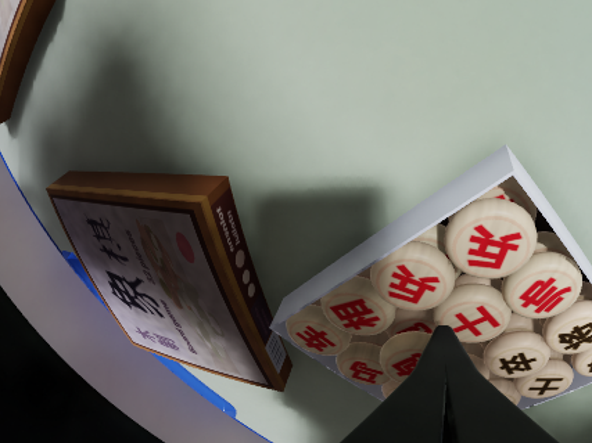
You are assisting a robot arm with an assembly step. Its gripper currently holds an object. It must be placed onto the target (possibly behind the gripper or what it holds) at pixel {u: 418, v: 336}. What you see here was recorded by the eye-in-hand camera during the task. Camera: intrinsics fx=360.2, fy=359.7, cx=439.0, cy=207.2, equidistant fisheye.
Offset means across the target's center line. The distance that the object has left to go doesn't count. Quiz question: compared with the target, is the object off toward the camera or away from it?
Toward it
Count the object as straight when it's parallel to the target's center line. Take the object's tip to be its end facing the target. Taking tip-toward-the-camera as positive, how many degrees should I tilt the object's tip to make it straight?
5 degrees
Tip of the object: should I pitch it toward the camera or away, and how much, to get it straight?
Toward, 5°
